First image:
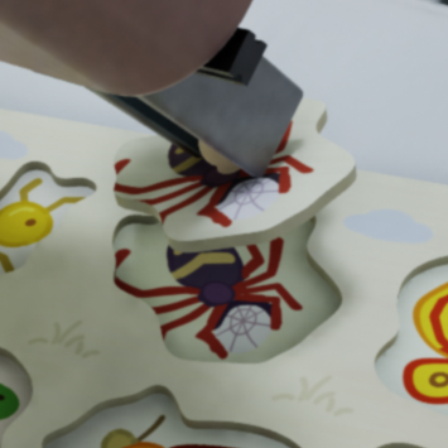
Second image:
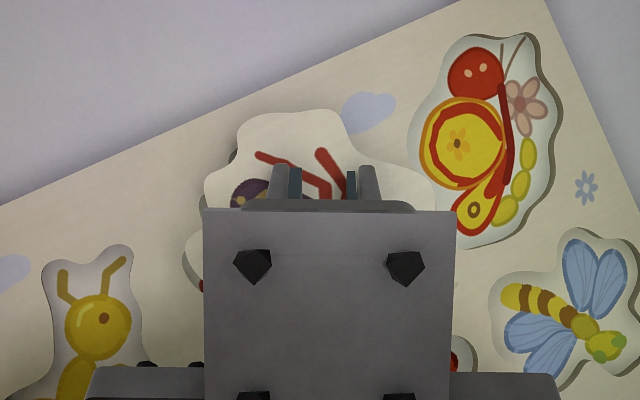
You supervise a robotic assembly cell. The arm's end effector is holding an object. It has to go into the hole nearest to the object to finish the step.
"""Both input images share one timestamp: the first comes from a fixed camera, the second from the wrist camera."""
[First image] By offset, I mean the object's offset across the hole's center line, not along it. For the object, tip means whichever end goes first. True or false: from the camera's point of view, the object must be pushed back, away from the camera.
False
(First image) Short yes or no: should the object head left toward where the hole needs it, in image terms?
Yes
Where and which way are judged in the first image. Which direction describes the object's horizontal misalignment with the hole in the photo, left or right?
Right
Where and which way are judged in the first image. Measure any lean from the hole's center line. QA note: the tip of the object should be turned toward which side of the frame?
Left
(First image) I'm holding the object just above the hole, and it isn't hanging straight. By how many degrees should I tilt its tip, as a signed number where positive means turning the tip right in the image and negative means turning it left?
-12°
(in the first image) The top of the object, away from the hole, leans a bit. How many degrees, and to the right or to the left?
12° to the left
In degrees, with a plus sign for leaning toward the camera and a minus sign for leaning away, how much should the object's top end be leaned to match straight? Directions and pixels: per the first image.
+11°
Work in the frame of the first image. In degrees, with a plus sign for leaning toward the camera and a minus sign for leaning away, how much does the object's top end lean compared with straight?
-11°
